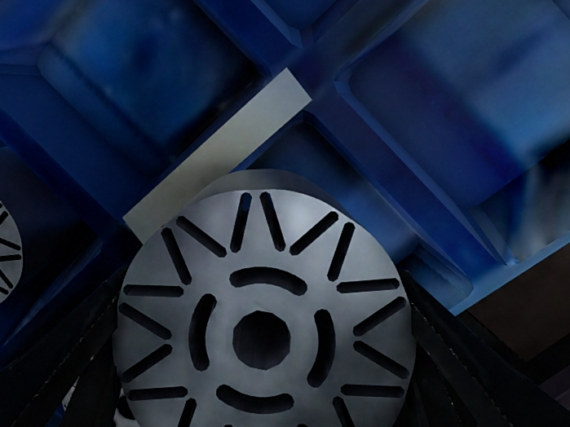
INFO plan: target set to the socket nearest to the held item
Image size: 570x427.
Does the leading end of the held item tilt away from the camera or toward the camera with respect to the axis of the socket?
Away
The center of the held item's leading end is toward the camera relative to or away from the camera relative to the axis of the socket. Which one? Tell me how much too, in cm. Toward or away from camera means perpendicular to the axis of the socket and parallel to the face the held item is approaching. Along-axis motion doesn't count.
1.36 cm toward
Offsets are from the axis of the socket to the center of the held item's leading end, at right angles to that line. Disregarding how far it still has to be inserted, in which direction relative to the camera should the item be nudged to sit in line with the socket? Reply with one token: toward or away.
away
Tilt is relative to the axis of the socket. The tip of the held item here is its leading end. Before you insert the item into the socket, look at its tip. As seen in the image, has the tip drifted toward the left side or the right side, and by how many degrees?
The left side, 5 degrees
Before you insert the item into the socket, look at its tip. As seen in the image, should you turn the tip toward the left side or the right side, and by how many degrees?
The right side, 5 degrees
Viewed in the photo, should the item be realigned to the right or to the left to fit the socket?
Right
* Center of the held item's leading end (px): (262, 268)
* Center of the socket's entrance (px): (303, 268)
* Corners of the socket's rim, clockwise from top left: (144, 249), (302, 102), (481, 288), (303, 405)
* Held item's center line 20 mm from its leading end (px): (262, 296)
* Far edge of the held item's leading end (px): (259, 368)
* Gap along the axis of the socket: 2.28 cm
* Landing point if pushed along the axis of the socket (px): (267, 236)
